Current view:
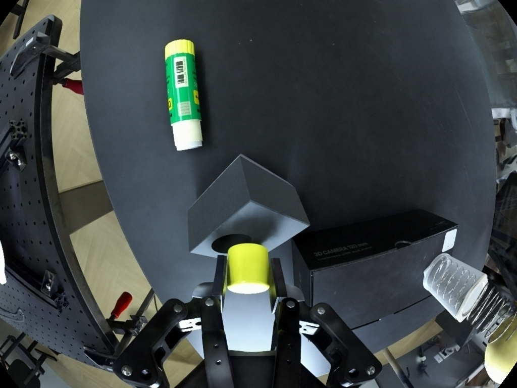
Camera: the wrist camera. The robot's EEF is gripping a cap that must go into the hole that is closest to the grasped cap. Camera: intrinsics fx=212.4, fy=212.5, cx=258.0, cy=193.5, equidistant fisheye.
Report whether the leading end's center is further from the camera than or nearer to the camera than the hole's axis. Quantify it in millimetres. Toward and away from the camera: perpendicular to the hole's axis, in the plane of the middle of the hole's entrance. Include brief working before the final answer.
Leading end at [247, 252], hole at [232, 244]
Gap along the axis ≈ 7.0 mm
Pushed straight in, it lands at [246, 244]
Its miss has a component of 2.4 px further from the camera
Scale that way ≈ 0.57 px/mm
Offset = 2.4 / 0.57 = 4.2 mm
Answer: 4.2 mm further

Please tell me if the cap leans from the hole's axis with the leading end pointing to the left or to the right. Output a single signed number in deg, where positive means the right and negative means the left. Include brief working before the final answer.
Leading end at [247, 252]
20 mm back along its center line: [248, 276]
If it were straight, that would be at [253, 276]
The difference has a component of 5.0 px to the left
At about 1.38 px/mm, that's 5.0 / 1.38 = 3.6 mm
Its back end leans asin(3.6 / 20) = 10° that way, so its leading end points to the right
Answer: 10

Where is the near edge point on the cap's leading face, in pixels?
[246, 243]

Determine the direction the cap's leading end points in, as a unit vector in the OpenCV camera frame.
[-0.03, -0.76, 0.65]

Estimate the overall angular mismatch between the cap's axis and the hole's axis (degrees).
10
